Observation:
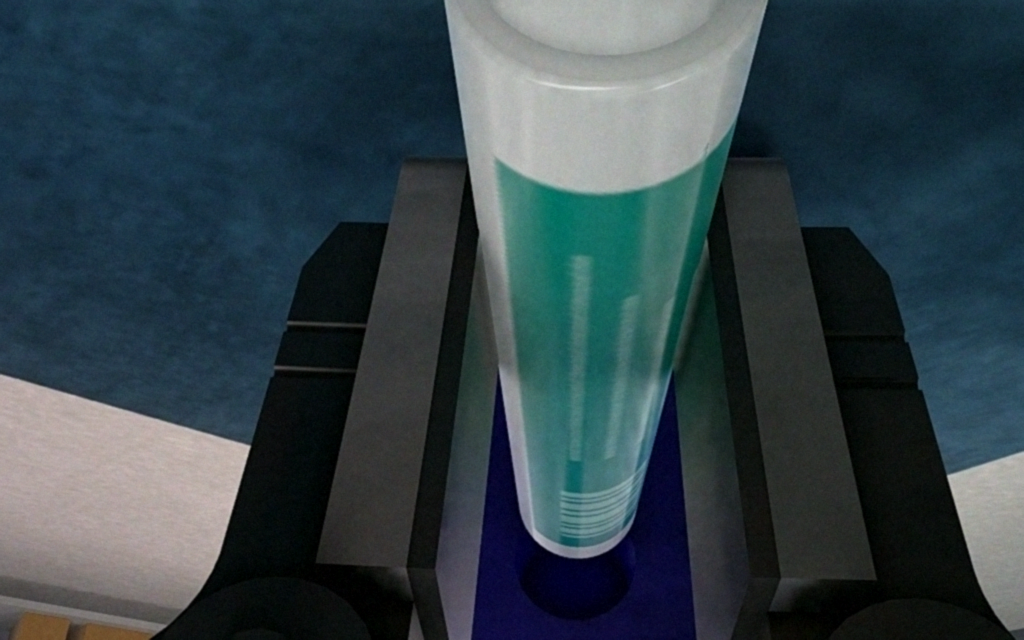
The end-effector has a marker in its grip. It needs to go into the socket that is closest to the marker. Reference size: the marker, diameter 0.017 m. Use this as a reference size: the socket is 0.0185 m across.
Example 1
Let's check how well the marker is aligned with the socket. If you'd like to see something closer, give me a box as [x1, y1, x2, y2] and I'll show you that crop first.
[300, 90, 850, 640]
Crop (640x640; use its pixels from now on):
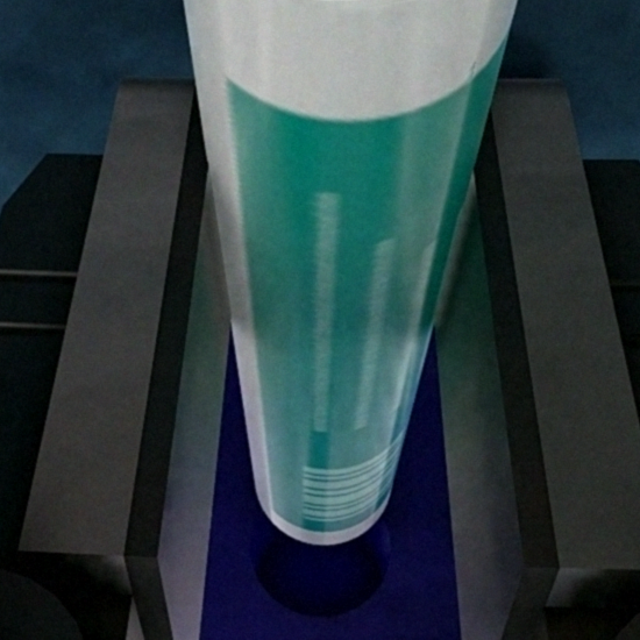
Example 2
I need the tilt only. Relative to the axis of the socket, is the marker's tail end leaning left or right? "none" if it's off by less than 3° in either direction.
none
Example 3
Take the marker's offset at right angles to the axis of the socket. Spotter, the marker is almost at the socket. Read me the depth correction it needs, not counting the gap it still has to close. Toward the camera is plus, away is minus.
+4.9 mm
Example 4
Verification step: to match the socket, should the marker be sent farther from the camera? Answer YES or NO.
NO
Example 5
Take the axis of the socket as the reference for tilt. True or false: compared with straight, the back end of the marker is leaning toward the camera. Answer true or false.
true
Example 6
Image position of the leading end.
[322, 477]
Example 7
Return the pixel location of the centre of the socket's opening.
[319, 545]
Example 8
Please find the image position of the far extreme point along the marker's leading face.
[324, 412]
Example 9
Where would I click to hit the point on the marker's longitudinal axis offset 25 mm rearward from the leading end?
[326, 414]
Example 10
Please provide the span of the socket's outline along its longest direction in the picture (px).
141
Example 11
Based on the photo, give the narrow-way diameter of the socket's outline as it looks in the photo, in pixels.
137
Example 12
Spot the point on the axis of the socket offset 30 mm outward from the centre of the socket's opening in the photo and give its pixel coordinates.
[321, 463]
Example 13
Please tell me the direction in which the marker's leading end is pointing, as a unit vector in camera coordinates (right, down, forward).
[0.05, 0.43, 0.90]
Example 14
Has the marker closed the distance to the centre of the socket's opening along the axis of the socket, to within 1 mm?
No
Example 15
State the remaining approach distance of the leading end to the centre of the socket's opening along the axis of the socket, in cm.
1.21 cm
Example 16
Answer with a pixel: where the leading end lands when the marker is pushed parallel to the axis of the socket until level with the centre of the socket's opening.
[322, 508]
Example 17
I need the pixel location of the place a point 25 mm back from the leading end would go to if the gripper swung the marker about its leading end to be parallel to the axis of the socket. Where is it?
[324, 395]
